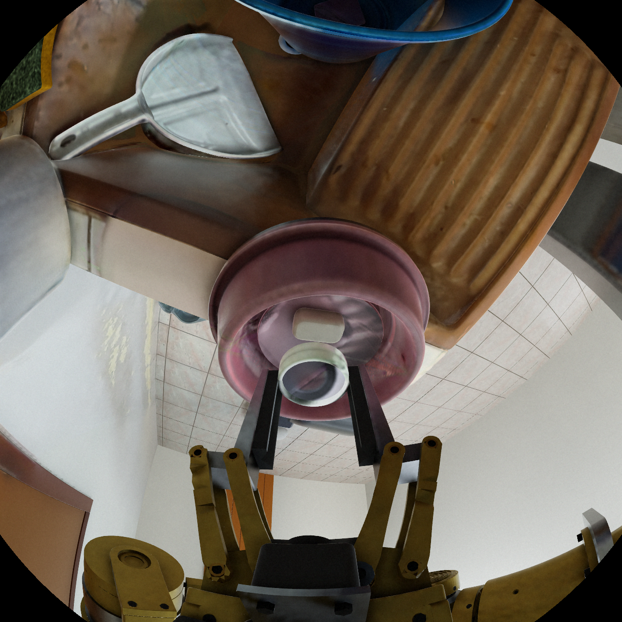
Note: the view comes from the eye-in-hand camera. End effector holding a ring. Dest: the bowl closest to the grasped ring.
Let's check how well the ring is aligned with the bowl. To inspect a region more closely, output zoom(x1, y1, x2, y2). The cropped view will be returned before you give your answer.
zoom(100, 180, 470, 550)
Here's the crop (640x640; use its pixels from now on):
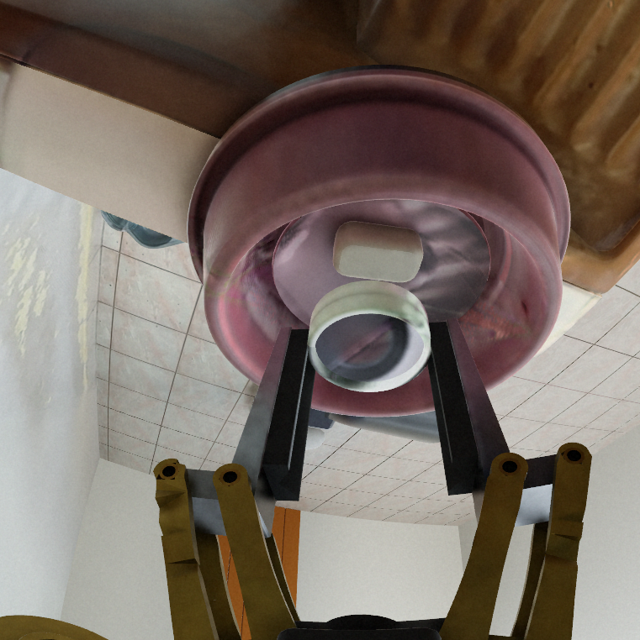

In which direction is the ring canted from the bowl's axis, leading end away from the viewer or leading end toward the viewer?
Away

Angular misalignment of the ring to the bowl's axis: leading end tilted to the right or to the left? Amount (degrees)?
1° right

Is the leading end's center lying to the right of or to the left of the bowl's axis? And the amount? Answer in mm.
7.0 mm left

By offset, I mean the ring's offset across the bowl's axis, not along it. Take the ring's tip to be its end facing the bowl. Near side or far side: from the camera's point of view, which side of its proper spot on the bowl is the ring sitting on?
Near side

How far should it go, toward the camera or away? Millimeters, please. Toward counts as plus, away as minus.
-19.1 mm

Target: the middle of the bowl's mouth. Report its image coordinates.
(386, 335)

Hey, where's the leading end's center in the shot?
(369, 325)

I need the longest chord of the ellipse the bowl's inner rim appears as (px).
323

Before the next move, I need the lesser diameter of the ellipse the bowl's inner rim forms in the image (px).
213

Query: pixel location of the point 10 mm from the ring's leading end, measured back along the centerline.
(369, 342)

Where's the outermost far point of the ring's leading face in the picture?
(371, 364)

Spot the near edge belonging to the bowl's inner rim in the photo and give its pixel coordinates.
(382, 198)

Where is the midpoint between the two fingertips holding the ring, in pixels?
(370, 342)

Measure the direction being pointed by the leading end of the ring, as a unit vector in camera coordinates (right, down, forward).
[0.00, -0.51, 0.86]

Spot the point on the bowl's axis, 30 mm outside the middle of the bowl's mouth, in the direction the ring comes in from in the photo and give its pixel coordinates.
(389, 391)

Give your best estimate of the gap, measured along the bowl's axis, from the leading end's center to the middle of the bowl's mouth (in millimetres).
9.8

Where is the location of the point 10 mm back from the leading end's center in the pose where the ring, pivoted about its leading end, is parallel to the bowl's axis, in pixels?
(370, 344)

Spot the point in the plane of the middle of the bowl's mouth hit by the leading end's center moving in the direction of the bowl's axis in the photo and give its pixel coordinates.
(368, 307)
